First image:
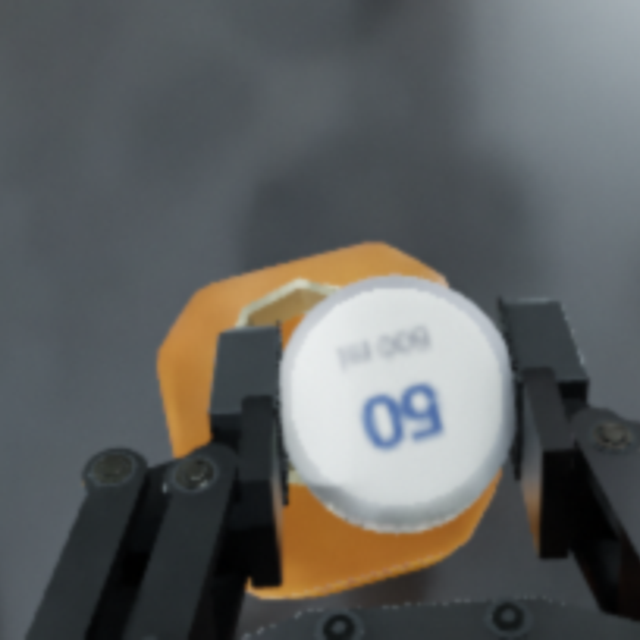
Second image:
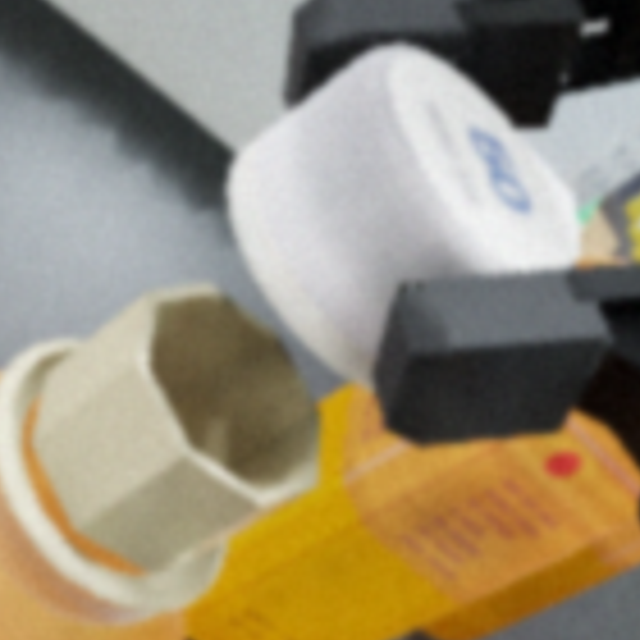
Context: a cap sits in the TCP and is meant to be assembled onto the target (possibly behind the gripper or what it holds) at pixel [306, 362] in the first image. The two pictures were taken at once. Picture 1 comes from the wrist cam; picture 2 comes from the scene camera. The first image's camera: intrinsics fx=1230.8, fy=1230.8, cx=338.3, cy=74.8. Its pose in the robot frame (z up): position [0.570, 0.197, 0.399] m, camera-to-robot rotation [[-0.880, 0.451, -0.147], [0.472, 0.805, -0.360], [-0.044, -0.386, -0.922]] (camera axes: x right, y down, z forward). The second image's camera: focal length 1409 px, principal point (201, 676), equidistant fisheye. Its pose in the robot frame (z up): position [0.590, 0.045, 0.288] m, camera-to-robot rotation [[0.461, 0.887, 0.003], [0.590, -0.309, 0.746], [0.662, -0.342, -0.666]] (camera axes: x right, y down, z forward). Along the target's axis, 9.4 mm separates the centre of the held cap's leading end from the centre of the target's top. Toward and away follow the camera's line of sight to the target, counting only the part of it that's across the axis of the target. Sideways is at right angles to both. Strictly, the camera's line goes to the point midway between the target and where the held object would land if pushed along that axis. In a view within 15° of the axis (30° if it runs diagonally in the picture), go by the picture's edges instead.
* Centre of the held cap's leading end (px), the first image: (395, 415)
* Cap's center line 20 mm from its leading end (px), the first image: (396, 393)
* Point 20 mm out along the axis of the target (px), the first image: (296, 337)
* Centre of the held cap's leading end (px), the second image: (338, 267)
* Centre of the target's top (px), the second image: (234, 389)
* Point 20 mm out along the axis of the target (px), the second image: (378, 291)
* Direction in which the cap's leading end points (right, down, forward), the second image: [-0.66, 0.35, 0.67]
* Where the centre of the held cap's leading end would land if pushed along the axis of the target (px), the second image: (277, 309)
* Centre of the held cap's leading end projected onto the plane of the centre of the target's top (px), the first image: (395, 423)

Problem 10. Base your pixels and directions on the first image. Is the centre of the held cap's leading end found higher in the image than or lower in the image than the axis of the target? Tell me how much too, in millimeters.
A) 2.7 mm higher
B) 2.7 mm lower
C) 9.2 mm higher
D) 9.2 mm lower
D

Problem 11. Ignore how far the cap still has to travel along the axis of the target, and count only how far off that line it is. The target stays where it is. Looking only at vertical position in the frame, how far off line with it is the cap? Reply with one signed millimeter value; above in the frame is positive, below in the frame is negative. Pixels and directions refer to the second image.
+4.4 mm

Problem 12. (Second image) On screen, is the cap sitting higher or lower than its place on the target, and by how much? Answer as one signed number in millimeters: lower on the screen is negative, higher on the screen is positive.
+4.4 mm
